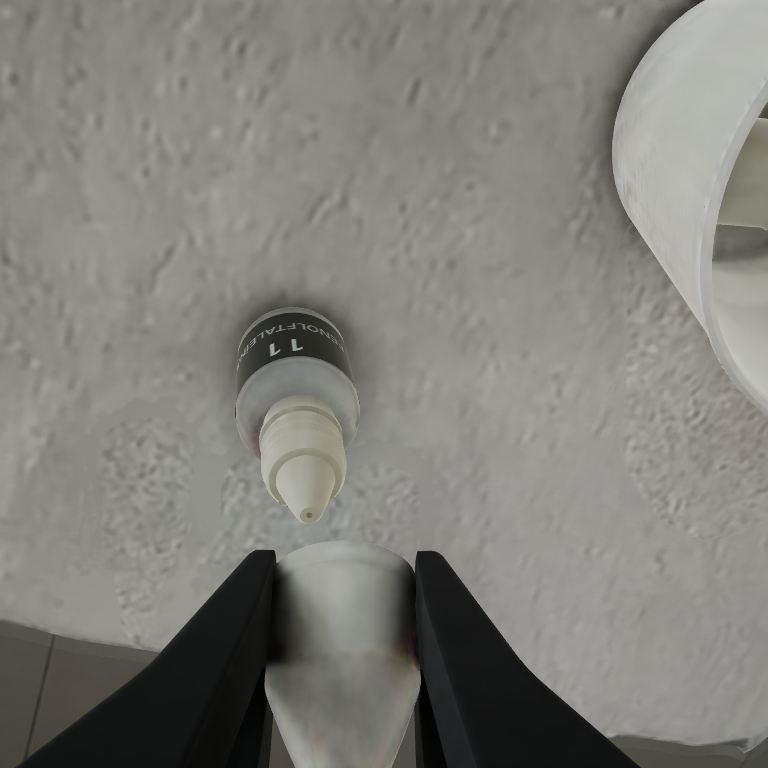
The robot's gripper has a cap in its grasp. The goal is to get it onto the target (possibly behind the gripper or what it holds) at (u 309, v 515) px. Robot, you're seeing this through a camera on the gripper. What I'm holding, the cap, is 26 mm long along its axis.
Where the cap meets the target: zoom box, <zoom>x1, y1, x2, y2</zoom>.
<zoom>90, 368, 490, 768</zoom>
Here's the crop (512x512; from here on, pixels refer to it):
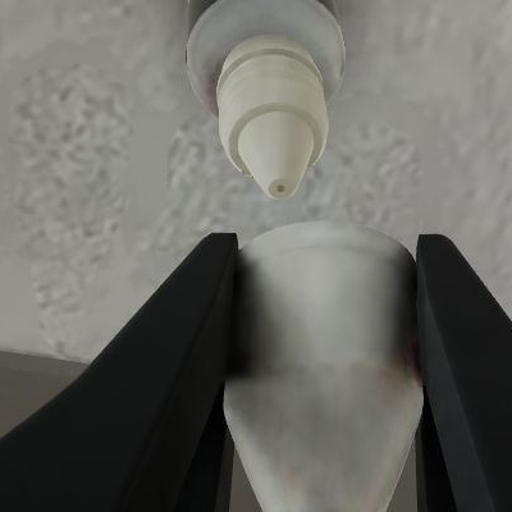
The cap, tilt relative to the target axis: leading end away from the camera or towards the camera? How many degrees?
18° towards
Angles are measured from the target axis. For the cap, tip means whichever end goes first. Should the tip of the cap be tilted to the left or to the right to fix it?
The tip should be tilted to the left.
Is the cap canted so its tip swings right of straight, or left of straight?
Right
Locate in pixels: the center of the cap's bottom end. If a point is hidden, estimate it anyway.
(322, 274)
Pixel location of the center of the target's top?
(280, 188)
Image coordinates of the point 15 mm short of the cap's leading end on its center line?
(324, 415)
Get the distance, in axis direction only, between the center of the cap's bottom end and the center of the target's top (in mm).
15.3
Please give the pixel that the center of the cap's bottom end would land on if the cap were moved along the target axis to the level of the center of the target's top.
(313, 186)
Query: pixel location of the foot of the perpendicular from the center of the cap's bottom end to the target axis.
(285, 276)
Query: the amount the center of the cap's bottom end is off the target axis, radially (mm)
3.8
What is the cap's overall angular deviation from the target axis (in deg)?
18
